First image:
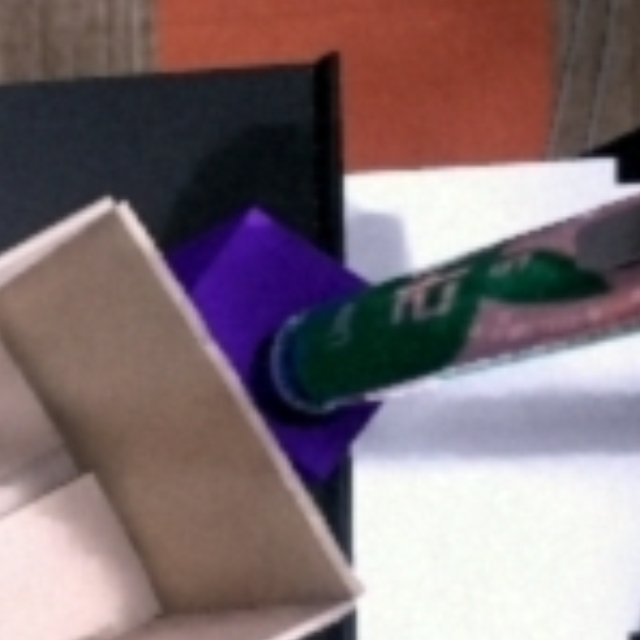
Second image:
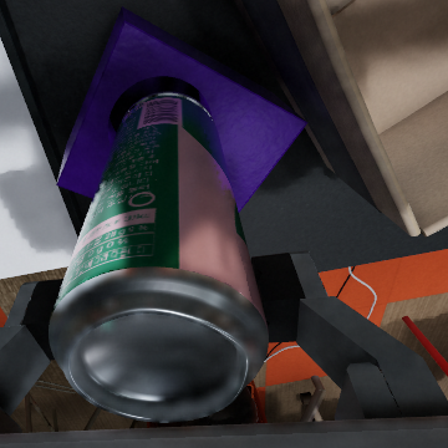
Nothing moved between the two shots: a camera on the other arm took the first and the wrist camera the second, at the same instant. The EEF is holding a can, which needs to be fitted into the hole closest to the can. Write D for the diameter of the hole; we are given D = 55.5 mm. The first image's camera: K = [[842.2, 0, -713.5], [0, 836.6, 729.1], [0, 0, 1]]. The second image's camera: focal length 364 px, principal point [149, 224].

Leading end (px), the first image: [315, 360]
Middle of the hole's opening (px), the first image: [307, 373]
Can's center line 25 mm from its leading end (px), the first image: [385, 340]
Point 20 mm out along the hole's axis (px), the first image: [356, 356]
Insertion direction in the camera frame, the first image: [0.05, -0.01, 1.00]
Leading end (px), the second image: [167, 141]
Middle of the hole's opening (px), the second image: [160, 131]
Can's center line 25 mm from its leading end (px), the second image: [166, 162]
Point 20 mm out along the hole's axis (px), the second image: [164, 146]
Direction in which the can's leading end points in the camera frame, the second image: [0.06, -0.57, 0.82]
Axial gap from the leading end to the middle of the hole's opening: 5 mm
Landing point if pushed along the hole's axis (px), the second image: [166, 137]
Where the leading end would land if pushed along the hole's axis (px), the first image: [302, 365]

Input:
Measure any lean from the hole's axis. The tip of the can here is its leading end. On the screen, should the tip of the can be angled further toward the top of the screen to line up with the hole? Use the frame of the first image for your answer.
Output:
No

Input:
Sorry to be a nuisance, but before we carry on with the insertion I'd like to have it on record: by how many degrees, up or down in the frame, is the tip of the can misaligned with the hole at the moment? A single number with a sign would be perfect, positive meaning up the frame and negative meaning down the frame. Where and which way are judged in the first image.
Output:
+5°

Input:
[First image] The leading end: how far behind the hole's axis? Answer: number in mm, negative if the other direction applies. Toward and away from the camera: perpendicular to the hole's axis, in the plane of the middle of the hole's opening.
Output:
-1

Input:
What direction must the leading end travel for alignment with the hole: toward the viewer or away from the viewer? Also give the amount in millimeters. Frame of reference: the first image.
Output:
1 mm away

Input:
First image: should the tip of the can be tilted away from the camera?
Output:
yes

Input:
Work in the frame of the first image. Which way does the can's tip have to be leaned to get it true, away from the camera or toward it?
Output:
Away
